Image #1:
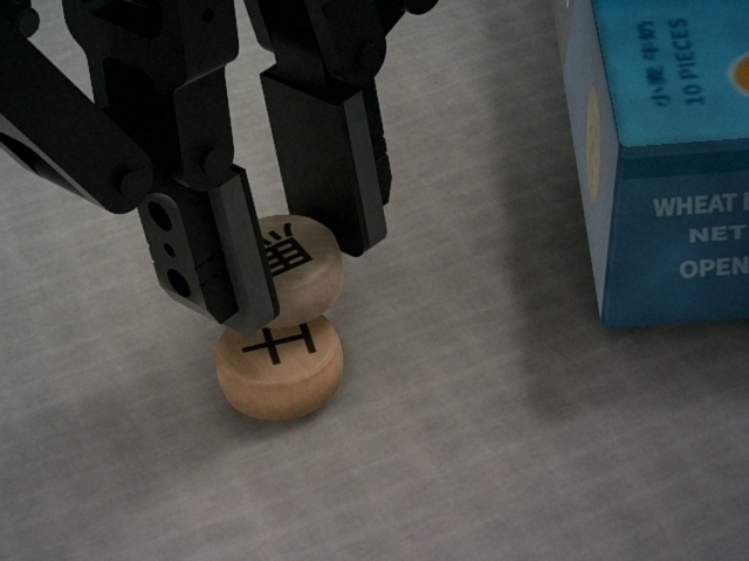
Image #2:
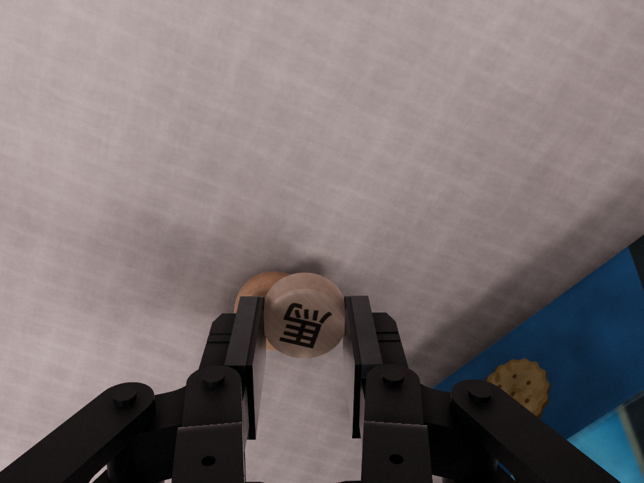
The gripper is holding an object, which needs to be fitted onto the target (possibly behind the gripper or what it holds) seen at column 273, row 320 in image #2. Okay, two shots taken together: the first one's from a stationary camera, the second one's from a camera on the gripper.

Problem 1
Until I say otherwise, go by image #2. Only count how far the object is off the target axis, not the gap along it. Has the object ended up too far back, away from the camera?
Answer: No
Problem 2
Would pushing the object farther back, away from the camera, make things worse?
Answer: No
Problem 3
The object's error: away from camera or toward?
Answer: Toward the camera.
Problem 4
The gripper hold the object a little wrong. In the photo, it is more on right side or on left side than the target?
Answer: Right side
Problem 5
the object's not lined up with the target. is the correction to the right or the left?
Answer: to the left
